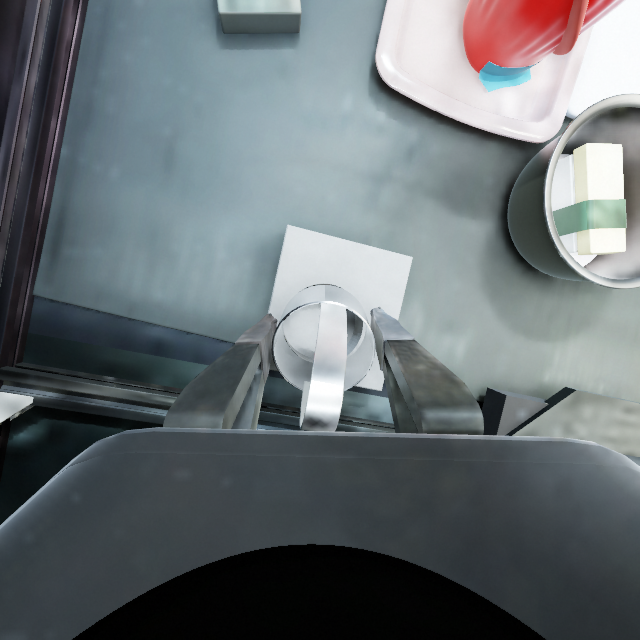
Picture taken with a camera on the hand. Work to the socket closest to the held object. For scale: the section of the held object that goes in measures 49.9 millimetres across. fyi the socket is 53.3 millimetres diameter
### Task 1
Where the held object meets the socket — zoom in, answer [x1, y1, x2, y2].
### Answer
[210, 200, 410, 400]
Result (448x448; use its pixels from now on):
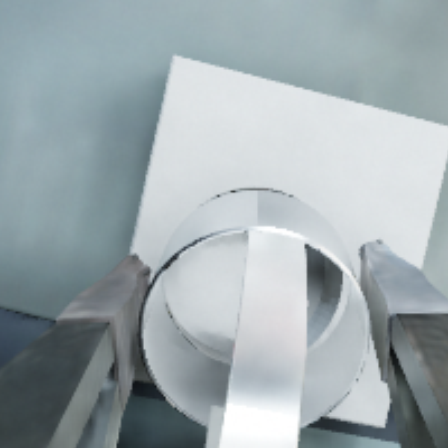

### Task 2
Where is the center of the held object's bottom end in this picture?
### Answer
(255,284)

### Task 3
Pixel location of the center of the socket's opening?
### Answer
(254,278)

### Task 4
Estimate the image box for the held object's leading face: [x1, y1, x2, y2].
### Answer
[158, 190, 352, 370]

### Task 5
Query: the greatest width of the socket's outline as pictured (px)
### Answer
181 px

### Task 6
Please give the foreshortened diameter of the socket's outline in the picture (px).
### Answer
177 px

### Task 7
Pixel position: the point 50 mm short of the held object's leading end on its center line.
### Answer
(252,380)

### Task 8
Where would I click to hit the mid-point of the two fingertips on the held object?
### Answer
(254,265)

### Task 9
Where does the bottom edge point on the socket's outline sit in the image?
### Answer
(254,367)

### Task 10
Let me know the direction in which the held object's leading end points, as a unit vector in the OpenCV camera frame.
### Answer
[0.02, -0.35, 0.94]

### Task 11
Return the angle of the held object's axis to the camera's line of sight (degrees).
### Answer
21.7°

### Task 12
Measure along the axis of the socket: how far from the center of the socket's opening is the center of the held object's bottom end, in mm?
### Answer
Hard to tell from nearly end-on: roughly 15 to 37 mm. A look from the side would help.

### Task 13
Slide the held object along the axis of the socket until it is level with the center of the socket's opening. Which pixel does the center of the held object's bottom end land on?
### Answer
(242,276)

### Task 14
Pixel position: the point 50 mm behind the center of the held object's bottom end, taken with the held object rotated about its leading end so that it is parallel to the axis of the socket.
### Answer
(293,307)

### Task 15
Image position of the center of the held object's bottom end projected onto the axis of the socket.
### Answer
(270,286)

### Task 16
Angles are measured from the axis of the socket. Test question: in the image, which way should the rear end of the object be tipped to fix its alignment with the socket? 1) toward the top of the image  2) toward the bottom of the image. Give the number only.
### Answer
1

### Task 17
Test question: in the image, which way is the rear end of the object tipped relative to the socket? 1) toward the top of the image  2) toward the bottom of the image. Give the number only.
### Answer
2

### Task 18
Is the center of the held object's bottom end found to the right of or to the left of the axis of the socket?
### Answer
left

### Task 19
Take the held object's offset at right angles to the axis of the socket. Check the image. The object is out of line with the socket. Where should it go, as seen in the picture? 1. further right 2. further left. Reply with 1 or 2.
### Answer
1

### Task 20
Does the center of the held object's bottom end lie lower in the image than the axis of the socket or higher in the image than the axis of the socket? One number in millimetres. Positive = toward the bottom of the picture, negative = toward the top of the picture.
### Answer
-0.5

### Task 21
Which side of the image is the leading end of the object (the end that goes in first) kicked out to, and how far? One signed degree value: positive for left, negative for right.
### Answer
-8.6°

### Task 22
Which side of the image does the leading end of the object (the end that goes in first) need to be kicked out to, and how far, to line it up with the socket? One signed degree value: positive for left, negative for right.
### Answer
8.6°
